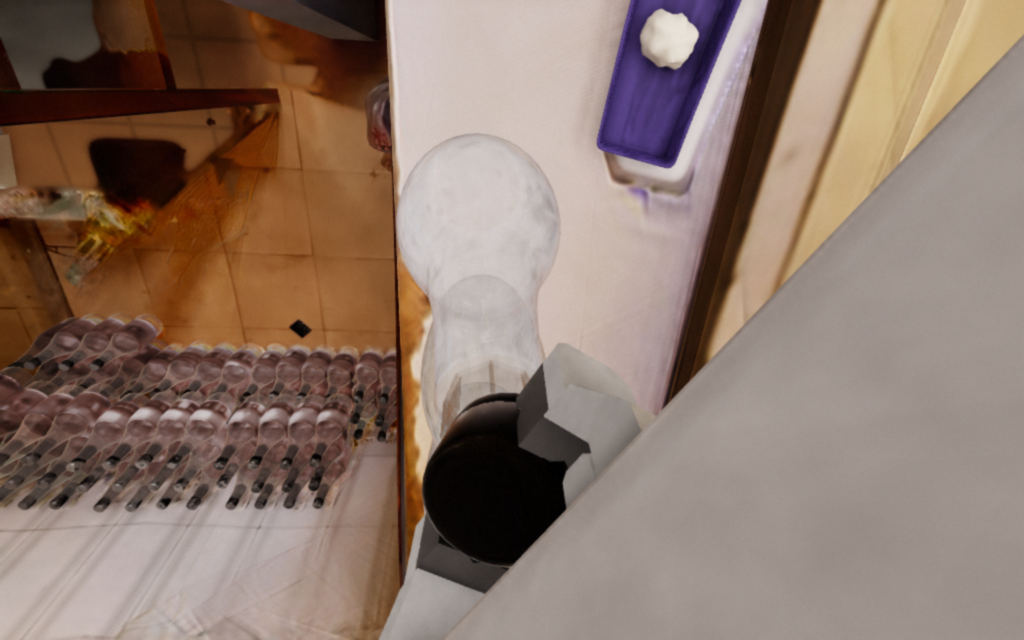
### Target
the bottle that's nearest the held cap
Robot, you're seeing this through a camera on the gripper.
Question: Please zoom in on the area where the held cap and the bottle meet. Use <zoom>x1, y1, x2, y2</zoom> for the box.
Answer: <zoom>400, 340, 650, 590</zoom>
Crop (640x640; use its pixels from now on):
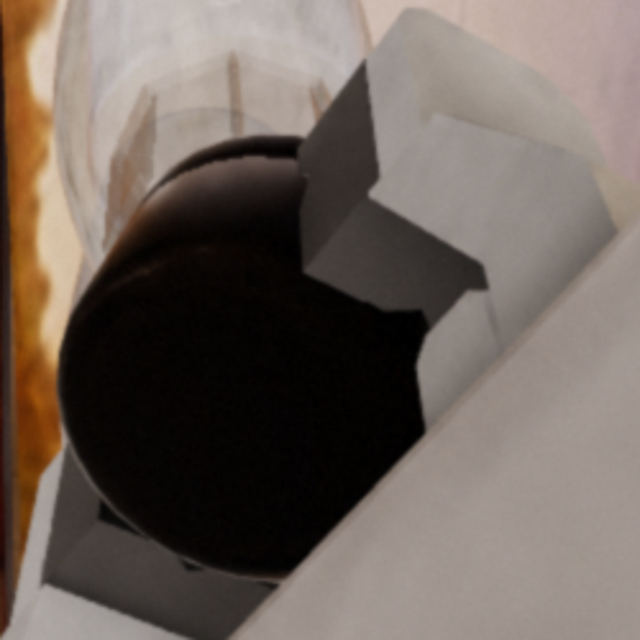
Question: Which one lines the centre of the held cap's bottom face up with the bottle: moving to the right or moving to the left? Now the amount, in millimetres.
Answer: Left, 4.2 mm
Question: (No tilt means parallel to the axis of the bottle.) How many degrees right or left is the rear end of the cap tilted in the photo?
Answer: 16° left.
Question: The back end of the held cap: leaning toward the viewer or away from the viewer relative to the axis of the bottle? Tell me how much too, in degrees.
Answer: Toward, 11°
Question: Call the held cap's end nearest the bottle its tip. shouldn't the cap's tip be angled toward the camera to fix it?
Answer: yes
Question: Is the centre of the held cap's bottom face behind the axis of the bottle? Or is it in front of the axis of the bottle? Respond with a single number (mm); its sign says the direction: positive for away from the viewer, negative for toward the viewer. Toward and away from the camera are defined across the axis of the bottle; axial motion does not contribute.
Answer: -0.2
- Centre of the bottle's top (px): (240, 244)
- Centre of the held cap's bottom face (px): (290, 289)
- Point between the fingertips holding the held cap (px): (290, 272)
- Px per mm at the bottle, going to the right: 10.9
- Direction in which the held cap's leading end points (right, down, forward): [0.21, -0.29, 0.93]
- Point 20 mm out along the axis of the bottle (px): (251, 423)
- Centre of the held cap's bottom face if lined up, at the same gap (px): (243, 296)
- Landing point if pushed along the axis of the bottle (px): (285, 238)
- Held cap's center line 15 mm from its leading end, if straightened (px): (307, 432)
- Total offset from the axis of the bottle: 4.2 mm
